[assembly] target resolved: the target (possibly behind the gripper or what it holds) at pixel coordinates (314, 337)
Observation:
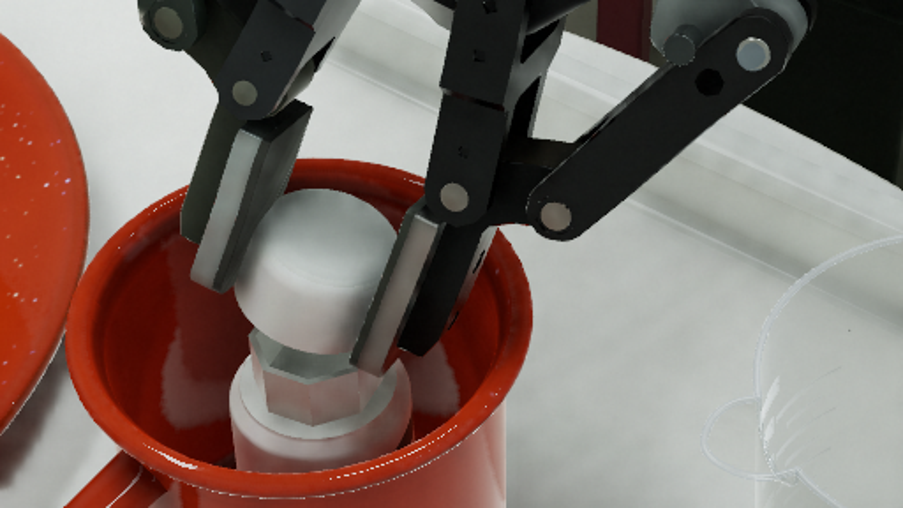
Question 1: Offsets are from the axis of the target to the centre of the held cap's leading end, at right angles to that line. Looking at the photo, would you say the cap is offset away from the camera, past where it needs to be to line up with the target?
Yes
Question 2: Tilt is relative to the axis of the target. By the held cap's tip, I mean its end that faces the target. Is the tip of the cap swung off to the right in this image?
No.
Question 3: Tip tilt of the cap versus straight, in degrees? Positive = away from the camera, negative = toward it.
+2°
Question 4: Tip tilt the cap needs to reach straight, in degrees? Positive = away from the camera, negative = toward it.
-2°
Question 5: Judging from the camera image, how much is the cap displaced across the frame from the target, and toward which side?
1 mm toward the right
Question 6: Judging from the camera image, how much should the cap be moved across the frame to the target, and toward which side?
1 mm toward the left
